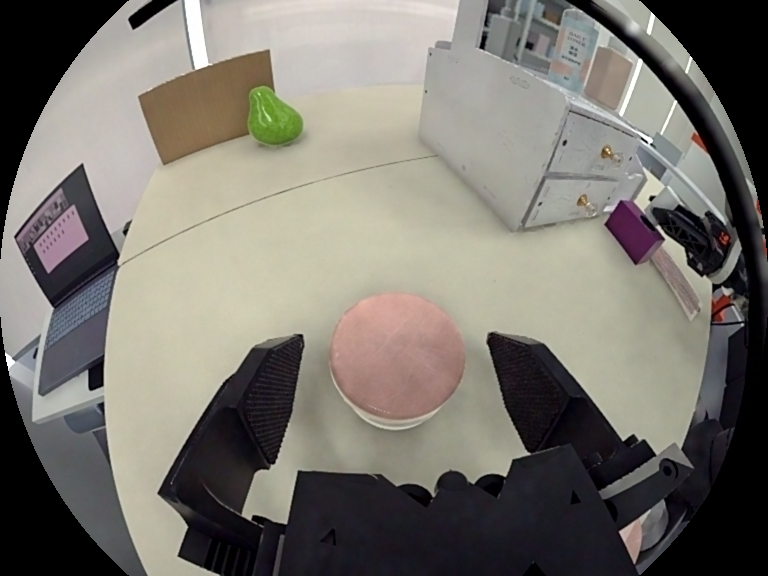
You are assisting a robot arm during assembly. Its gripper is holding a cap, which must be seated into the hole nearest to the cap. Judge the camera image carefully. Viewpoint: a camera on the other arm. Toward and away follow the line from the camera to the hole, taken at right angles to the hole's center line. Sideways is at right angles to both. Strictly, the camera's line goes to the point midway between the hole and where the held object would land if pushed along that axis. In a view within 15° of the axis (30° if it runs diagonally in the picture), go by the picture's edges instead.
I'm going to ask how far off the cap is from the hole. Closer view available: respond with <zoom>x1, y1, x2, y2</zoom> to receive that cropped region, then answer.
<zoom>610, 160, 710, 260</zoom>
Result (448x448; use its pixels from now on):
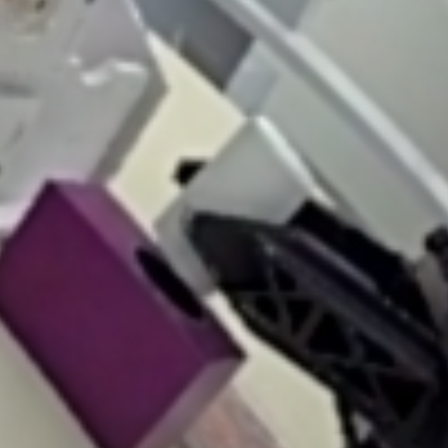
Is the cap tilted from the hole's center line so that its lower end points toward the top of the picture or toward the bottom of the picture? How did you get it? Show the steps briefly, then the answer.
Lower end at [182, 259]
30 mm back along its center line: [255, 182]
If it were straight, that would be at [244, 169]
The difference has a component of 16.1 px toward the bottom of the picture
At about 4.11 px/mm, that's 16.1 / 4.11 = 3.9 mm
Its rear end leans asin(3.9 / 30) = 7° that way, so its lower end points toward the top of the picture
=> up
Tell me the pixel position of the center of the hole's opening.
[170, 283]
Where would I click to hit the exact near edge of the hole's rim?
[162, 294]
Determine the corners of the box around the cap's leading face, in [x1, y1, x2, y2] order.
[152, 221, 212, 299]
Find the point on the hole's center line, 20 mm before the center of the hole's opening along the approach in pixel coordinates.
[211, 225]
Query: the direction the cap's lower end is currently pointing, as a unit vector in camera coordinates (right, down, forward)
[-0.09, 0.47, 0.88]
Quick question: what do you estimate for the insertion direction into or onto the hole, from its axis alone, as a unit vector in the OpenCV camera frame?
[-0.05, 0.58, 0.82]
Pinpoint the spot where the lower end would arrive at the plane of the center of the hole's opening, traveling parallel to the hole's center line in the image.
[167, 280]
